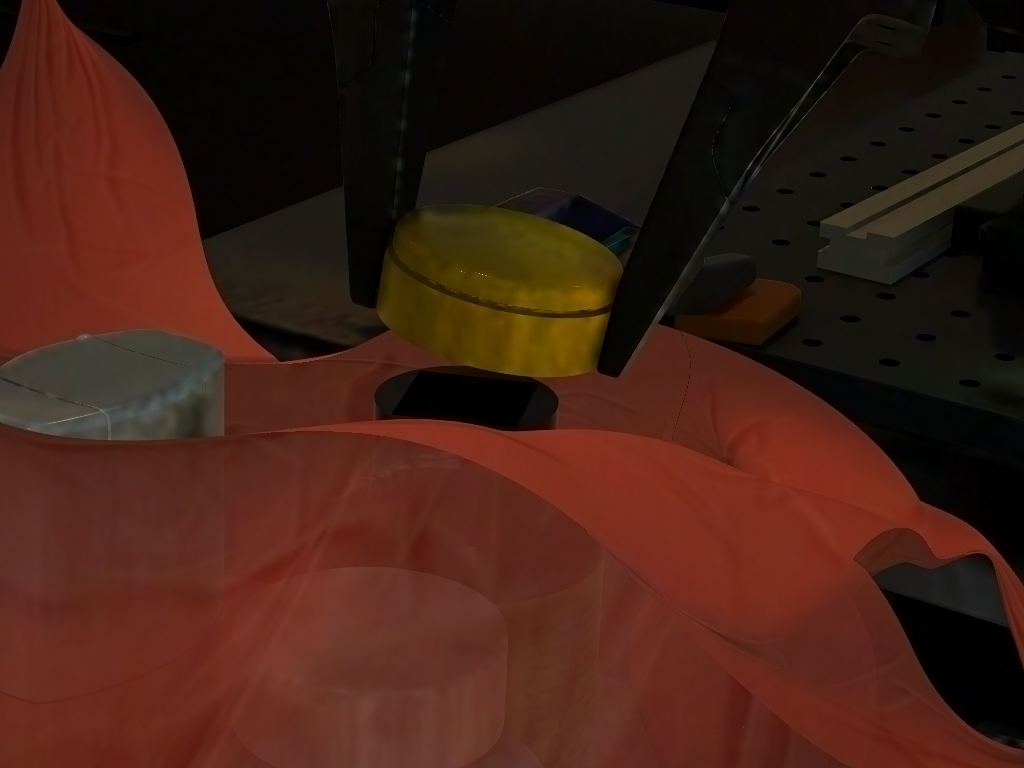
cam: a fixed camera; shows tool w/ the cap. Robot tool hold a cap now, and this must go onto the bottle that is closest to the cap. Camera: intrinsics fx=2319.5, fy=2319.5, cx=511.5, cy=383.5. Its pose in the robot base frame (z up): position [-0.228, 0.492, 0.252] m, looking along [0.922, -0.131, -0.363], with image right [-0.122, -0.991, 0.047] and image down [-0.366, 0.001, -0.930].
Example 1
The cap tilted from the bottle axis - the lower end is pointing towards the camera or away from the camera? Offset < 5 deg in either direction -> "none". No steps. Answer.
none
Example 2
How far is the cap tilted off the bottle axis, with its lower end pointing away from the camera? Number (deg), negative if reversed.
1
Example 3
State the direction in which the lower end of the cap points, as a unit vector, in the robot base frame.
[0.03, 0.16, -0.99]
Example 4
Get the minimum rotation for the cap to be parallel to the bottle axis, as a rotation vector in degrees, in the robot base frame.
[-9, 2, 0]
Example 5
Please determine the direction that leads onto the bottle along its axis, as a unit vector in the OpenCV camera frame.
[-0.05, 0.93, 0.36]
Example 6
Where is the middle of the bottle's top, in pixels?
(466, 398)
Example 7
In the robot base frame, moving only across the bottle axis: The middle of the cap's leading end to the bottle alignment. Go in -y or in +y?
+y
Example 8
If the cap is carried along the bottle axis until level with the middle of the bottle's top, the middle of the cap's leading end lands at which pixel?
(489, 401)
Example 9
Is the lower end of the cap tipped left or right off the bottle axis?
Left
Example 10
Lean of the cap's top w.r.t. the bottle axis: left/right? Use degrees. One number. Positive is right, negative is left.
9
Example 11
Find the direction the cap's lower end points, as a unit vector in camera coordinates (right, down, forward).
[-0.21, 0.91, 0.37]
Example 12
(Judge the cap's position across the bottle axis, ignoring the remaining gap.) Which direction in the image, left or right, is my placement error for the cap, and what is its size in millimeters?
Right, 3.9 mm
